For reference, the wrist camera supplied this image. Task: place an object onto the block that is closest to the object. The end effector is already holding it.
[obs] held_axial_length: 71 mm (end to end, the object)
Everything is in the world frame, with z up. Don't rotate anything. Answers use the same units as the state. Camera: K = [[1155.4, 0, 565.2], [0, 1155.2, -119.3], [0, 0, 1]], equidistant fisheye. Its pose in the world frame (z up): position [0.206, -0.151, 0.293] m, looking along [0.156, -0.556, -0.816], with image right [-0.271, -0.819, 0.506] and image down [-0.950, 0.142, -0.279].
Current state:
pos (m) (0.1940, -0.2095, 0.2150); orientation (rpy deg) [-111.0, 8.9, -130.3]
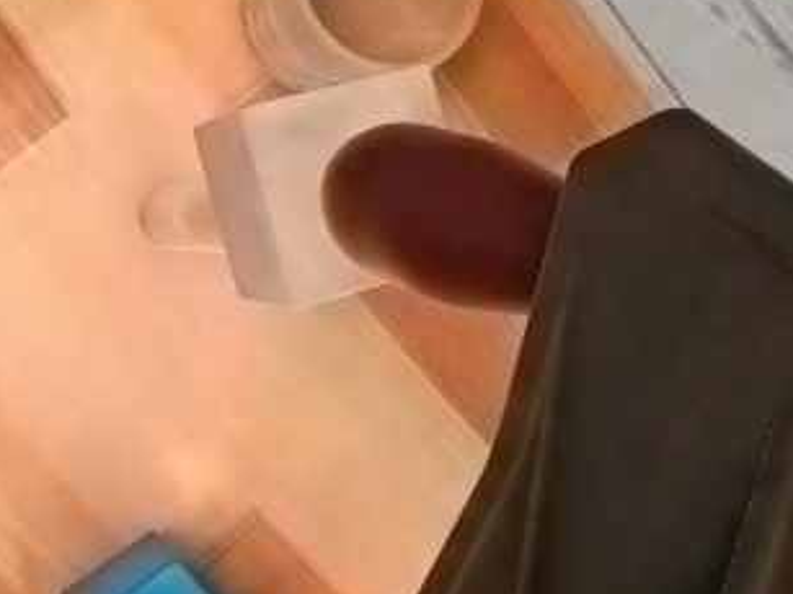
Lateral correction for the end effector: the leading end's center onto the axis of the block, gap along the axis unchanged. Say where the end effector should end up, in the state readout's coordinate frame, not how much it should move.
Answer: (0.1948, -0.2141, 0.2150)
